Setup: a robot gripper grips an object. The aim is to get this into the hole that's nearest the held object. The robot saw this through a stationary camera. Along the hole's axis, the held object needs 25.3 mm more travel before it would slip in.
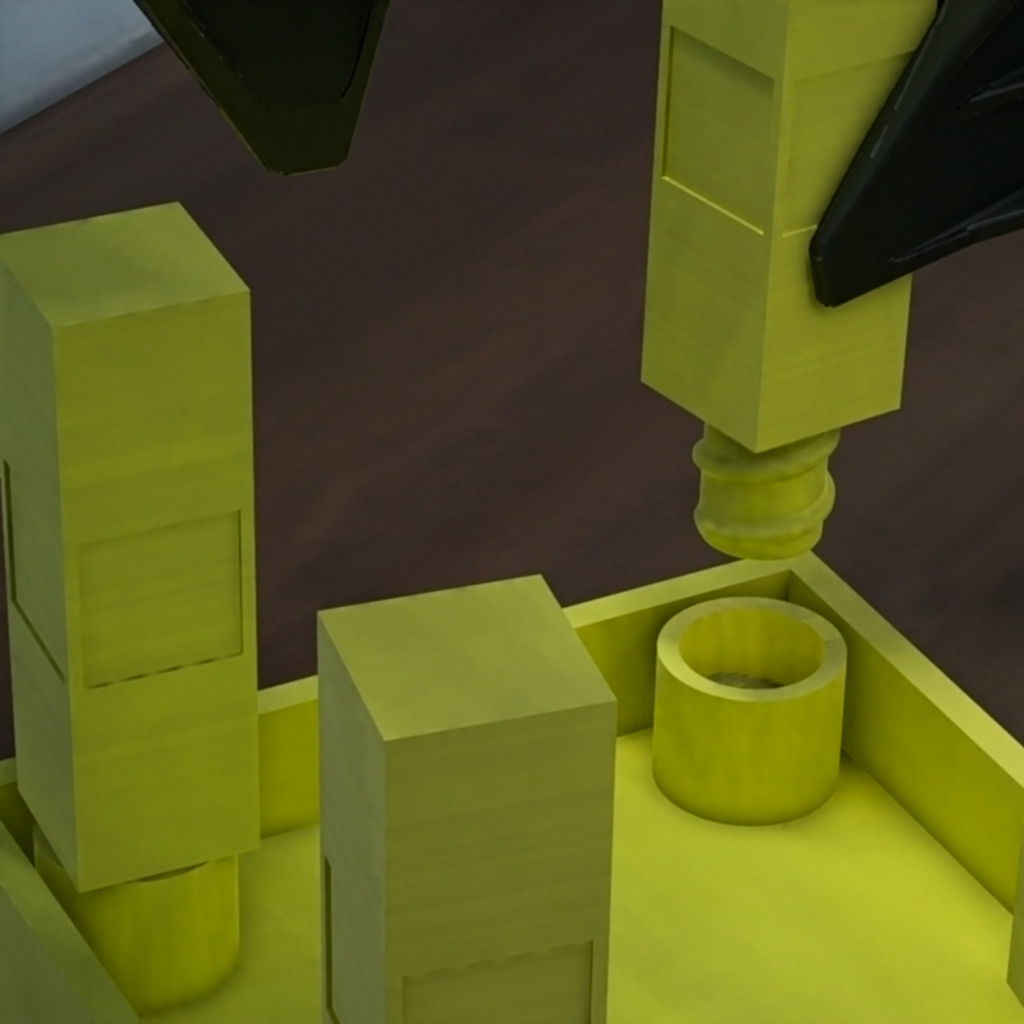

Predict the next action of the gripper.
Tilt the object's back end 3 degrees towards the camera, pivoting on its leading end. Move the object 4 mm away from the camera. Then guide it straight in.

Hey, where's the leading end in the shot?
(758, 531)

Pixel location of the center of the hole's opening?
(752, 648)

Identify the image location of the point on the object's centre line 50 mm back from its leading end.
(779, 255)

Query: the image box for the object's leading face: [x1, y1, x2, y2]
[695, 502, 821, 562]

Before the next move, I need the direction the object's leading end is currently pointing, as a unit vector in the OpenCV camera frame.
[-0.04, 0.88, 0.48]

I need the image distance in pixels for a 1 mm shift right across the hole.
6.0

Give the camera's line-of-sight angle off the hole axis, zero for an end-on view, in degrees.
57 degrees

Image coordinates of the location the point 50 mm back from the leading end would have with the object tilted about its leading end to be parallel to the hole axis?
(773, 263)

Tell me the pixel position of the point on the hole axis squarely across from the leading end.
(759, 520)

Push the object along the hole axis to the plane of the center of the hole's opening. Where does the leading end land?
(751, 659)
